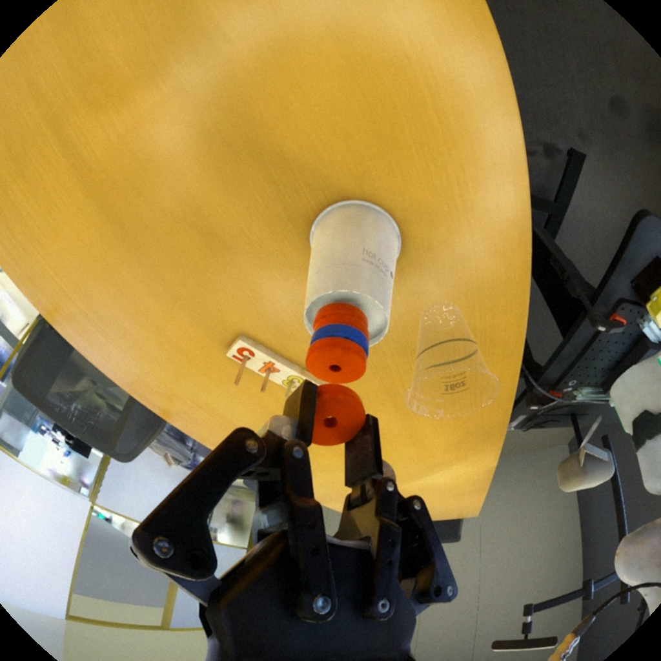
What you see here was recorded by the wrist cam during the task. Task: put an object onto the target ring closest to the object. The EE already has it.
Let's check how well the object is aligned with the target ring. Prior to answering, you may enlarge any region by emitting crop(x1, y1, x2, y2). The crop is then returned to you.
crop(250, 310, 410, 470)
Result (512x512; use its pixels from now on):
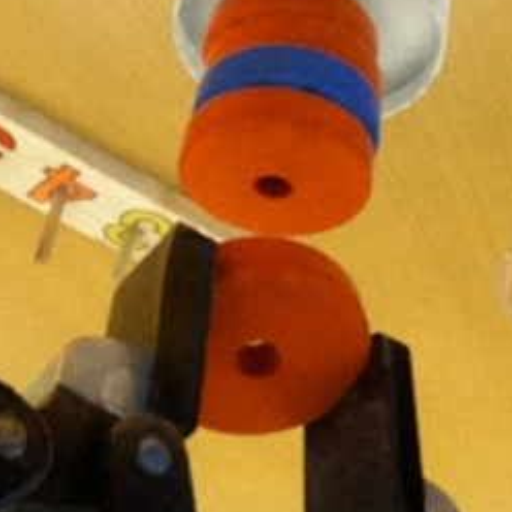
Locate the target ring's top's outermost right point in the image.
(370, 201)
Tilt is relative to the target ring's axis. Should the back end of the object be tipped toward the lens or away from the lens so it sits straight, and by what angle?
Away from the lens, 26°
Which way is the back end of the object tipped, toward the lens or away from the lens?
Toward the lens
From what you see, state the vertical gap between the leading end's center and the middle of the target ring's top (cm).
3.0 cm
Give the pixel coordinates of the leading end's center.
(252, 322)
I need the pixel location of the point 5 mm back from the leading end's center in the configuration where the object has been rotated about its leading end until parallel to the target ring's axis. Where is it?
(248, 348)
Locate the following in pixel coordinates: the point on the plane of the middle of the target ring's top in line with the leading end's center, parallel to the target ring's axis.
(272, 181)
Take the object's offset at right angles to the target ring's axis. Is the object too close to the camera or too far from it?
Too close
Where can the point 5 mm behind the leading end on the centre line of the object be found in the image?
(255, 341)
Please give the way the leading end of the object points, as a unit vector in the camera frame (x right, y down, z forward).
[-0.10, -0.39, 0.91]
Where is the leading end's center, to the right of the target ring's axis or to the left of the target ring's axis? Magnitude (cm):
0.0 cm
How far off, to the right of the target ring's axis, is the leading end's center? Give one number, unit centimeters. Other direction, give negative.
0.0
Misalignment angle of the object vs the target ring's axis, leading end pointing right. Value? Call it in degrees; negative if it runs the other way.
-11
